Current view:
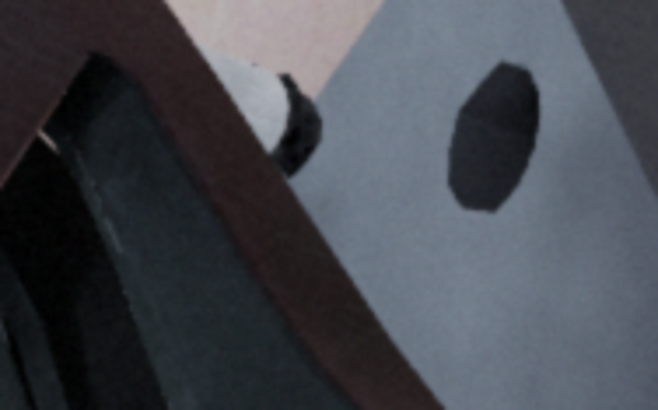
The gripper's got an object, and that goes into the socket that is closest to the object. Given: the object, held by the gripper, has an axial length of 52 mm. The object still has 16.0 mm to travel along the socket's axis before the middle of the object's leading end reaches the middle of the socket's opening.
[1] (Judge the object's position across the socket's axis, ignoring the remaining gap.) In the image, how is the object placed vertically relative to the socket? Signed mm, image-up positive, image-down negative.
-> -4.3 mm
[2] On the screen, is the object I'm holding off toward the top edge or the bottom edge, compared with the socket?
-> bottom
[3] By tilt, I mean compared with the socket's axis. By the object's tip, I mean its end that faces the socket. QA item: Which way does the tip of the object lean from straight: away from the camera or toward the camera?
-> The tip leans 16° away from the camera.
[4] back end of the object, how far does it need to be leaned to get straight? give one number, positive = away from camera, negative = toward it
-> +16°
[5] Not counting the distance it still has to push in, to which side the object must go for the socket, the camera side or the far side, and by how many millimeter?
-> To the far side, 3.2 mm.
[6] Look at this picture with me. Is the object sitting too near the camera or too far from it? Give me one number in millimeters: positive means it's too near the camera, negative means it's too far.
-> +3.2 mm
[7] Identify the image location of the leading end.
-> (308, 137)
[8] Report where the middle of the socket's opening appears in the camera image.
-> (495, 136)
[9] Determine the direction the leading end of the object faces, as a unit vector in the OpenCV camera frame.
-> [0.74, 0.28, 0.61]
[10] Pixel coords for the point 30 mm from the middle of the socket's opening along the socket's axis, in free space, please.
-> (131, 8)
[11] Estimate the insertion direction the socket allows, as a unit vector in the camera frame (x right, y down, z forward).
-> [0.87, 0.31, 0.37]
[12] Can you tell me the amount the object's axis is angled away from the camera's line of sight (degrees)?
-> 46°
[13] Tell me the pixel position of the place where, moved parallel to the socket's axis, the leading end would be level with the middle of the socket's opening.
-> (499, 201)
